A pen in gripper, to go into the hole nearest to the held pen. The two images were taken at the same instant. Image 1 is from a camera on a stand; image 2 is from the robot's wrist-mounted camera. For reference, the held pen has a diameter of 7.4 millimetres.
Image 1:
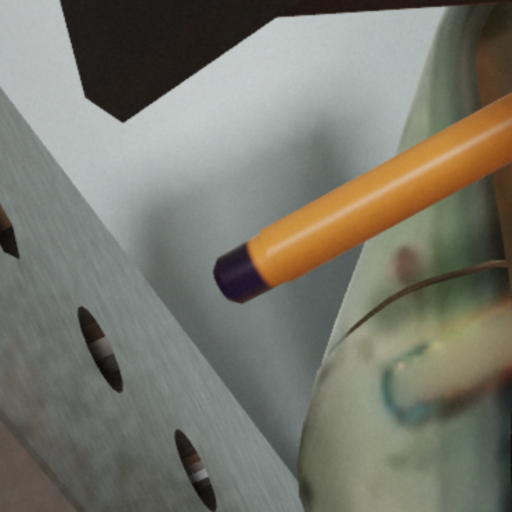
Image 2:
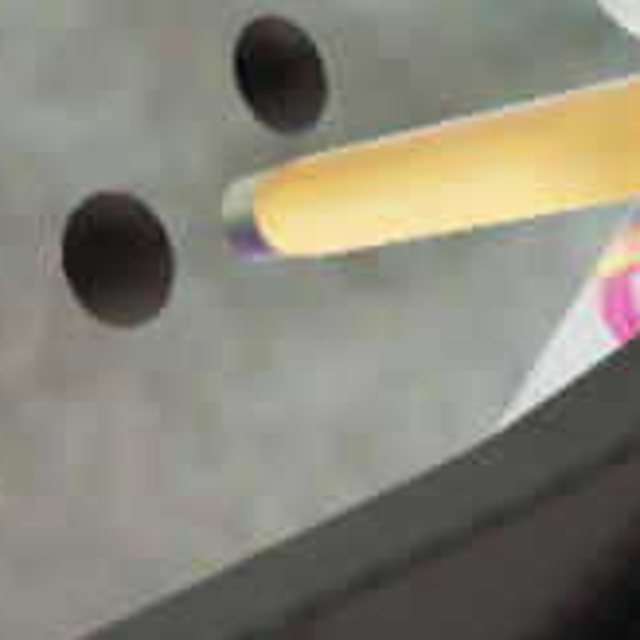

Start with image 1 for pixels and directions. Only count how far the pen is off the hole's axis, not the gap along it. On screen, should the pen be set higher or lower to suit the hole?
lower

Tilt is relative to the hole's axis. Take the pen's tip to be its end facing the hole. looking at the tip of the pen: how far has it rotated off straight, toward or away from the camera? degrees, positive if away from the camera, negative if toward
+5°

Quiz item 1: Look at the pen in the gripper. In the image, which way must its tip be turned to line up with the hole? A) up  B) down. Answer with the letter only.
A

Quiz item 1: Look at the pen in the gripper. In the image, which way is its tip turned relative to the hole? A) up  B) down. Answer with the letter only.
B
